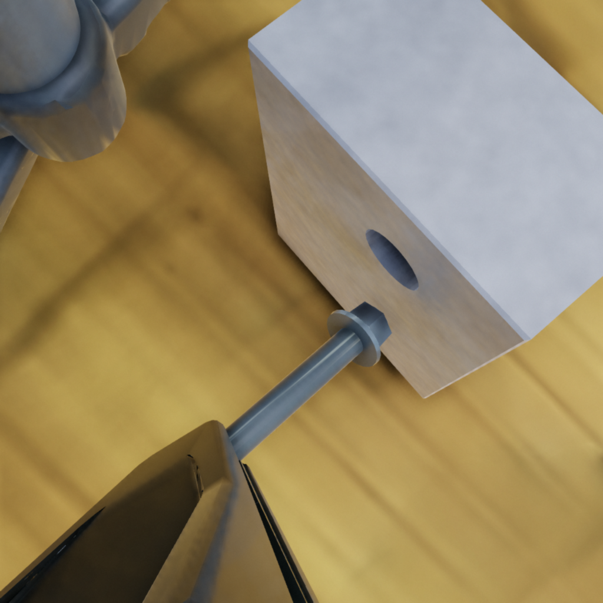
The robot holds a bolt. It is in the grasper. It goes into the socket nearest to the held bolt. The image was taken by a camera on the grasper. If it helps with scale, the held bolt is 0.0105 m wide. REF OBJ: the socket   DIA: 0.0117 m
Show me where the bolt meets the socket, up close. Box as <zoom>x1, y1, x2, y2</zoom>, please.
<zoom>200, 180, 560, 540</zoom>
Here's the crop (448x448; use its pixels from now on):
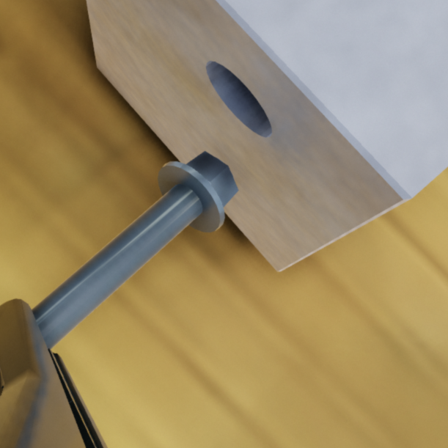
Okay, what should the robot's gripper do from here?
Swing the bolt's back end 20° away from the camera, pivoting on its leading end. Shift the bolt 5.4 mm up in the image and 8.5 mm toward the camera. Then guide it straight in.
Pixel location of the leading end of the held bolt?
(218, 172)
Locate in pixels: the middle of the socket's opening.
(238, 99)
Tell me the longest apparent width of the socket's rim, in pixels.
98
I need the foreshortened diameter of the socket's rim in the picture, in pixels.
28
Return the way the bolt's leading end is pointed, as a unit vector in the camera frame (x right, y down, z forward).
[0.69, -0.55, 0.47]
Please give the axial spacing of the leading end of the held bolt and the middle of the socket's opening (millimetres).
5.9
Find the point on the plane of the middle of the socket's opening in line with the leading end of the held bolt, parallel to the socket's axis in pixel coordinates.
(252, 144)
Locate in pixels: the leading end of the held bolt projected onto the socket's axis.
(201, 130)
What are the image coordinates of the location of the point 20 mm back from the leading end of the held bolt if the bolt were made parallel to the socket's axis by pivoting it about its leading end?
(99, 272)
